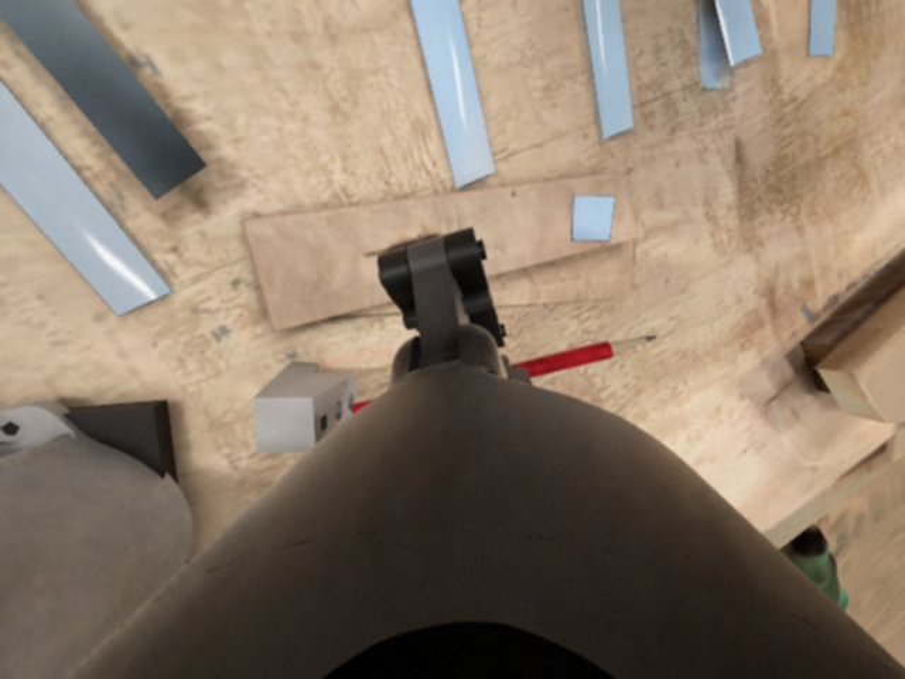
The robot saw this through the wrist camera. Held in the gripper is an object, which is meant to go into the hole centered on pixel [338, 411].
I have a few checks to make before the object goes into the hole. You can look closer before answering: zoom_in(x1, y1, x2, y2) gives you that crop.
zoom_in(280, 350, 430, 500)
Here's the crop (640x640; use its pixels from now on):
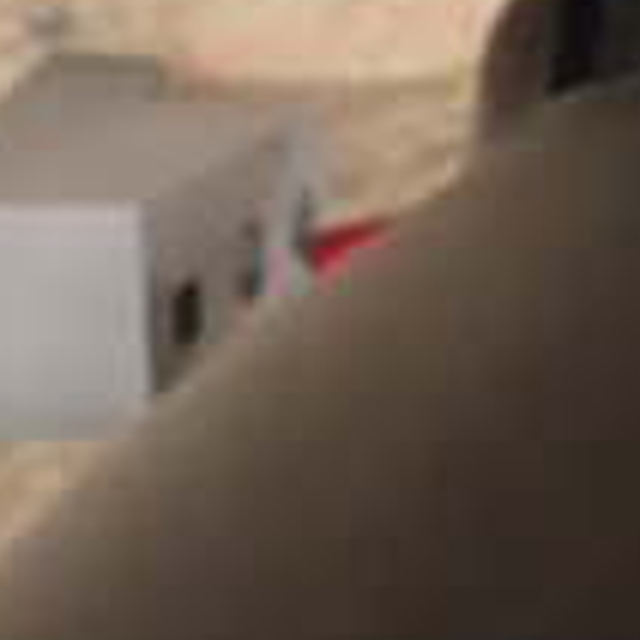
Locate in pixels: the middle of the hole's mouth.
(251, 263)
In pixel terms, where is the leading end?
(321, 271)
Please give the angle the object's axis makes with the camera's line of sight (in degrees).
67
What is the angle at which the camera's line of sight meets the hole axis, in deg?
69
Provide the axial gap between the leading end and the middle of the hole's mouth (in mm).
12.0
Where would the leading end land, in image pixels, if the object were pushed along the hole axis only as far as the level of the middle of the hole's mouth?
(228, 271)
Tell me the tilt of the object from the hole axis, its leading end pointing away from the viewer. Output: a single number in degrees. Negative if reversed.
+5
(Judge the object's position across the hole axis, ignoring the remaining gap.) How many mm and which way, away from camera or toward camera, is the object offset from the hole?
7.6 mm toward the camera.
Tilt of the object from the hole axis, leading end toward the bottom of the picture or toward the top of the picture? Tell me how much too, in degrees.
13° down
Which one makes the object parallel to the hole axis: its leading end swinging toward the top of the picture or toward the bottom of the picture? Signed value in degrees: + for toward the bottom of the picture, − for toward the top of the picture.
-13
